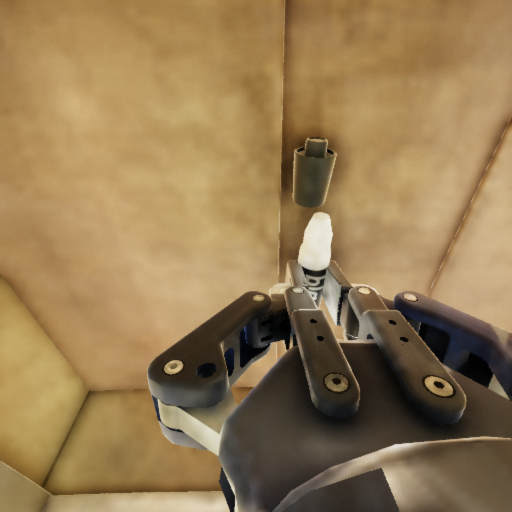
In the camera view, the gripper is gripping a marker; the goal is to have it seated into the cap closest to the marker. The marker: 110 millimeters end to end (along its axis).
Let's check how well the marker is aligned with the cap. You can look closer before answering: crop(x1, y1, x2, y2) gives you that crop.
crop(250, 150, 380, 280)
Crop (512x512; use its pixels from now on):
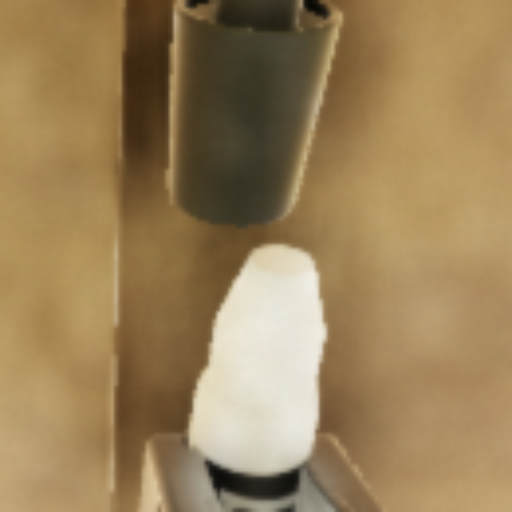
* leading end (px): (282, 260)
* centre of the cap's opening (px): (230, 196)
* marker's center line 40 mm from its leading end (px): (239, 496)
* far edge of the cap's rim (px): (236, 172)
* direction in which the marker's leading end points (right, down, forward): [0.02, -0.80, -0.61]
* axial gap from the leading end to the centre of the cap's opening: 9 mm
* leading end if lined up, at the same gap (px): (221, 261)
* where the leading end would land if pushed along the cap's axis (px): (293, 196)
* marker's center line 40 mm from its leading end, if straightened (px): (240, 497)
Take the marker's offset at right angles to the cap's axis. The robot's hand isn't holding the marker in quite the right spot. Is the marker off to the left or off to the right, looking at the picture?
It's off to the right.
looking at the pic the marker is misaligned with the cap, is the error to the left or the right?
to the right
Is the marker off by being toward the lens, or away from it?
Away from the lens, 2 mm.
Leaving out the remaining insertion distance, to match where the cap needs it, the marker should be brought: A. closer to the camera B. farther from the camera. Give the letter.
A
